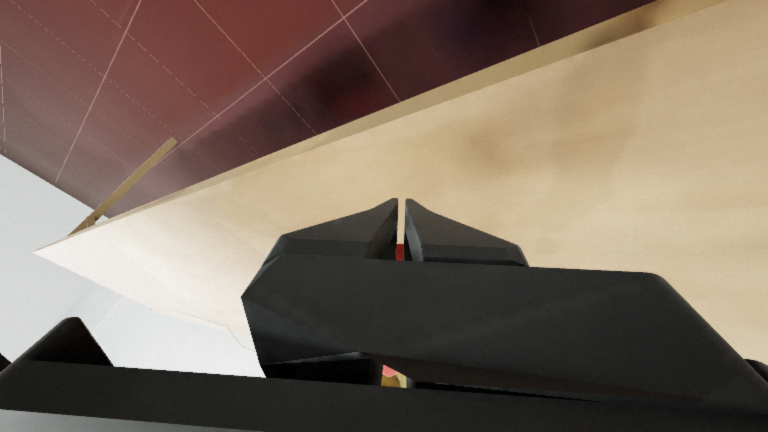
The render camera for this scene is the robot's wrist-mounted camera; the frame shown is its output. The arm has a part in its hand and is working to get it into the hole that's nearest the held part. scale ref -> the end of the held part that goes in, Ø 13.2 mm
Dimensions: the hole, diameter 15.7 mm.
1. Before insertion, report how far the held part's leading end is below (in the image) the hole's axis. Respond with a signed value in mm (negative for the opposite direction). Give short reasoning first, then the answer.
Leading end at (389, 367), hole at (390, 383)
Gap along the axis ≈ 30.8 mm
Pushed straight in, it lands at (387, 374)
Its miss has a component of 8.3 px up in the image
Scale that way ≈ 1.61 px/mm
Offset = 8.3 / 1.61 = 5.2 mm
=> -5.2
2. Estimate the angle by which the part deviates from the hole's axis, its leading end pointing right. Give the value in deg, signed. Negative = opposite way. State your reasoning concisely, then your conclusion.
Leading end at (389, 367)
50 mm back along its center line: (394, 321)
If it were straight, that would be at (392, 350)
The difference has a component of 2.4 px right
At about 1.99 px/mm, that's 2.4 / 1.99 = 1.2 mm
Its rear end leans asin(1.2 / 50) = 1° that way, so its leading end points left
=> -1
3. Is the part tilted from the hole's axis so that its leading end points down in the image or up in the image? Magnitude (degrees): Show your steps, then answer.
Leading end at (389, 367)
50 mm back along its center line: (394, 321)
If it were straight, that would be at (392, 350)
The difference has a component of 30.8 px up in the image
At about 2.06 px/mm, that's 30.8 / 2.06 = 15.0 mm
Its rear end leans asin(15.0 / 50) = 17° that way, so its leading end points down in the image
=> 17° down
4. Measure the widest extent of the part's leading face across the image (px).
20
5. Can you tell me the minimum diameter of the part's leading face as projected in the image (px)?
19
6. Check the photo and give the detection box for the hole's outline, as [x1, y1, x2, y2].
[378, 370, 401, 396]
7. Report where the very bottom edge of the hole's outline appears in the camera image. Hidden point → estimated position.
(390, 396)
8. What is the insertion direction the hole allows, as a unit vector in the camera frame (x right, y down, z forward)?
[-0.02, 0.56, 0.83]
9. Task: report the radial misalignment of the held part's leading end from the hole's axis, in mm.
5.4
